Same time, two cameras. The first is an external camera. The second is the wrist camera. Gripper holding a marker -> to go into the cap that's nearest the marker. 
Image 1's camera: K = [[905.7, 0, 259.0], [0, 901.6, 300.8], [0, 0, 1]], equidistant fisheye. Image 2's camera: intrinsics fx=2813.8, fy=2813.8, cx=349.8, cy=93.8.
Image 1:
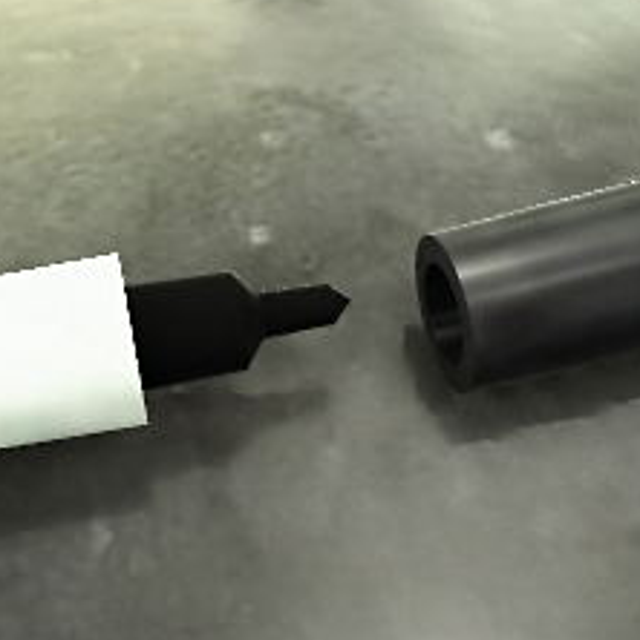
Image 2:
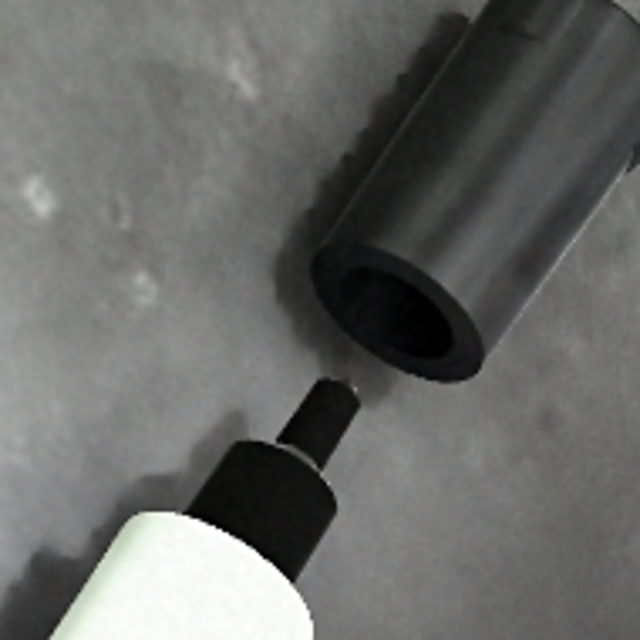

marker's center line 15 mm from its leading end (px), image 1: (195, 327)
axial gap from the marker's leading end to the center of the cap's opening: 0.90 cm
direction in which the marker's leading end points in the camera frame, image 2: [0.47, -0.67, 0.58]
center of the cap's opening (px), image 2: (396, 313)
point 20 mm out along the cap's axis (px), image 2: (264, 500)
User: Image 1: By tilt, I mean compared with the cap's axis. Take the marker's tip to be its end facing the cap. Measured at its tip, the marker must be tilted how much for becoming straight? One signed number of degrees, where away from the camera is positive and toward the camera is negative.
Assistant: -3.1°
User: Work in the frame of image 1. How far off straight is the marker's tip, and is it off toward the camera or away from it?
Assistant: 3.1°, away from the camera
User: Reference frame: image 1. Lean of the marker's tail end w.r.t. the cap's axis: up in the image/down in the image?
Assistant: up
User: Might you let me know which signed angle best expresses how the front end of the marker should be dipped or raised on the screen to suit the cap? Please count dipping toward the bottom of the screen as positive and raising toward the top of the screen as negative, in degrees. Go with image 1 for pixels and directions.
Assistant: -2.7°
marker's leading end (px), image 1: (350, 300)
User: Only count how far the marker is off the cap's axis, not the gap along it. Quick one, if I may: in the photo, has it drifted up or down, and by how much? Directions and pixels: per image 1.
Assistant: Up, 3.5 mm
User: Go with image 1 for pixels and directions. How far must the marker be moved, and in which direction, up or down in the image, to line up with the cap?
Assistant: 3.5 mm down
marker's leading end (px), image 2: (349, 377)
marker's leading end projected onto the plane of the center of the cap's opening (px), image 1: (438, 279)
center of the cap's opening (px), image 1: (443, 314)
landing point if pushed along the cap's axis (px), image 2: (407, 294)
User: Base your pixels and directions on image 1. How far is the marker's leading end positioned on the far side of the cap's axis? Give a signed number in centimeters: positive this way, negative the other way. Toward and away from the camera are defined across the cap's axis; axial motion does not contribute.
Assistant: -0.10
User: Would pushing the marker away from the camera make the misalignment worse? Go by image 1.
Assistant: No
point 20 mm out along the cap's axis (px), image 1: (245, 361)
